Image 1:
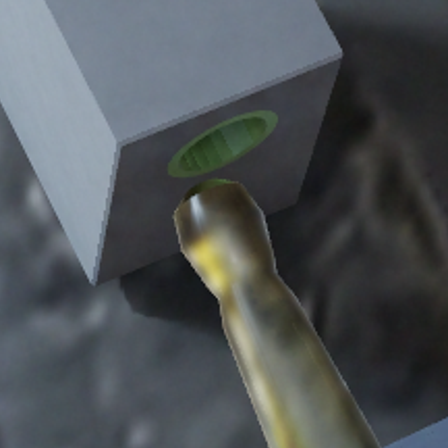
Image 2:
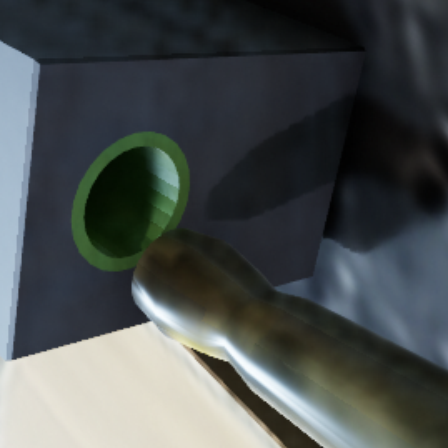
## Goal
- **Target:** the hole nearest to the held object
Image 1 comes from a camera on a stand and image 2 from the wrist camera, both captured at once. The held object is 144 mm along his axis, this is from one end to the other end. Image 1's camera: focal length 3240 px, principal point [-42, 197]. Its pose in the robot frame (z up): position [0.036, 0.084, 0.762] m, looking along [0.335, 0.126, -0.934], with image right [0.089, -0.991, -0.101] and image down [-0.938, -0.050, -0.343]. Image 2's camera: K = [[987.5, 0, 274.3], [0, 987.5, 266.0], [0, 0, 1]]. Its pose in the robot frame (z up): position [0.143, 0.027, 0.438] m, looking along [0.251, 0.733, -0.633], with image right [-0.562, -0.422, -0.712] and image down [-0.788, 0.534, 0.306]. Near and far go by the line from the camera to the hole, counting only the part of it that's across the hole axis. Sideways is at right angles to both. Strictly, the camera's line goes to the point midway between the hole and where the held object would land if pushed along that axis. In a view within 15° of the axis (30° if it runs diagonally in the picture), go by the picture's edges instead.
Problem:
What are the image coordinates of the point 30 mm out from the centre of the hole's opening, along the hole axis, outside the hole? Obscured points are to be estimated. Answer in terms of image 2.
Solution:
[353, 341]
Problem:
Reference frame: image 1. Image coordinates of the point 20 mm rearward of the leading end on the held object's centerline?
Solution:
[267, 330]
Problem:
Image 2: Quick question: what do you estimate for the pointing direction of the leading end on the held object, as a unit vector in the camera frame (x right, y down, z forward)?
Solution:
[-0.73, -0.44, 0.52]
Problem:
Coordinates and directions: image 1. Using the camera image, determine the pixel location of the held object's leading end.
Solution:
[202, 186]
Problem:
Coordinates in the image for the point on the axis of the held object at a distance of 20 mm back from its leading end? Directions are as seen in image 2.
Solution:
[301, 359]
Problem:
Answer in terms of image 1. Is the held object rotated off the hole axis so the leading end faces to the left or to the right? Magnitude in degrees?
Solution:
3 degrees right
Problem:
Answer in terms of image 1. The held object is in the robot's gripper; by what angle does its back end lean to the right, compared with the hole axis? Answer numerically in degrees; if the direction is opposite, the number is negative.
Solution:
-3
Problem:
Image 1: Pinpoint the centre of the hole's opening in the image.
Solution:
[222, 144]
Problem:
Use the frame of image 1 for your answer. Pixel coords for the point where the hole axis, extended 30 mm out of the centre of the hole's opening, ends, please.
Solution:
[331, 351]
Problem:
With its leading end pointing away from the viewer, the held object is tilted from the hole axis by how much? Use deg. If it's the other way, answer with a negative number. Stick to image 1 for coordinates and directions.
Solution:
-3
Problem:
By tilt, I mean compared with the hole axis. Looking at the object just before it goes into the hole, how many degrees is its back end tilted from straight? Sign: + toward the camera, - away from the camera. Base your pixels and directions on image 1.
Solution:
-3°
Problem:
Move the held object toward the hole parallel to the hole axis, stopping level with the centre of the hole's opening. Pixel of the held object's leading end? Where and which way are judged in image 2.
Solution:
[129, 245]
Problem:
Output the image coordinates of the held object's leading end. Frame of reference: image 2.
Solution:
[154, 261]
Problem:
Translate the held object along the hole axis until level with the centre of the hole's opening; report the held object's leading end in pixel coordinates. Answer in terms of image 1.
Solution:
[188, 159]
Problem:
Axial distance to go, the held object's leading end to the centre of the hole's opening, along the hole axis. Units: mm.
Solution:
4 mm
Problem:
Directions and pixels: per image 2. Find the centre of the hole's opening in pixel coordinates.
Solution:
[133, 203]
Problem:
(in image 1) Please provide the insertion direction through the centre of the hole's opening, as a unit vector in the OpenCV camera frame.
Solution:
[-0.41, -0.84, 0.35]
